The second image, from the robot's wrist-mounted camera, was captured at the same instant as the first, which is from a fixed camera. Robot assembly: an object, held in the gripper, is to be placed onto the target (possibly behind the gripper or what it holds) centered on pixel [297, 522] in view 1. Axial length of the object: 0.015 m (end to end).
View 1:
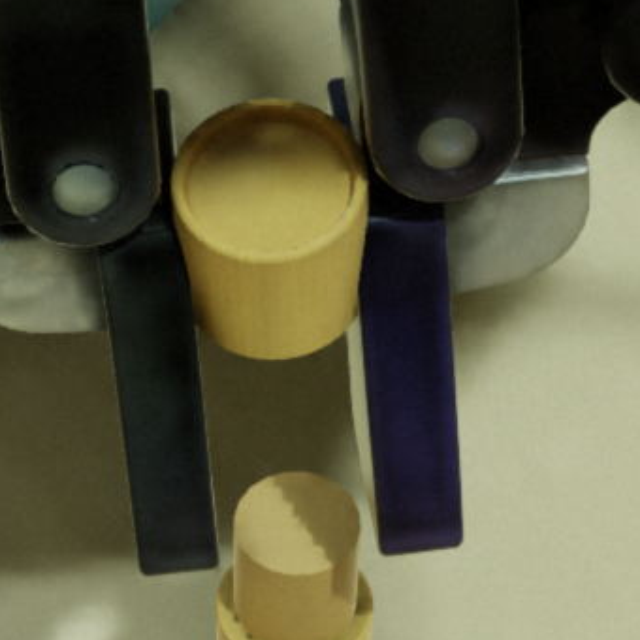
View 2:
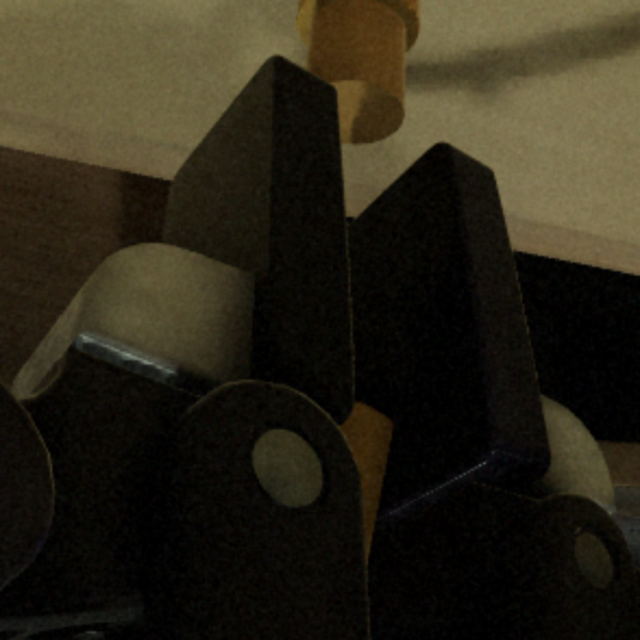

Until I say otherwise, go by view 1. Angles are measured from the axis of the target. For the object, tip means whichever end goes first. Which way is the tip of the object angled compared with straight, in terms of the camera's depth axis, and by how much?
Away from the camera, 8°

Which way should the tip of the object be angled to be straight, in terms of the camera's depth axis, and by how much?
Toward the camera, 8°

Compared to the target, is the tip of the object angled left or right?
Right.

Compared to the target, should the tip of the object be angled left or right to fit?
Left.

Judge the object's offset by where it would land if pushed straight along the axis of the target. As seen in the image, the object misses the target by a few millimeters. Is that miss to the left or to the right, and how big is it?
To the left, 2.6 mm

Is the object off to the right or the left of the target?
It's off to the left.

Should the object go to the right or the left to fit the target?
It should go to the right.
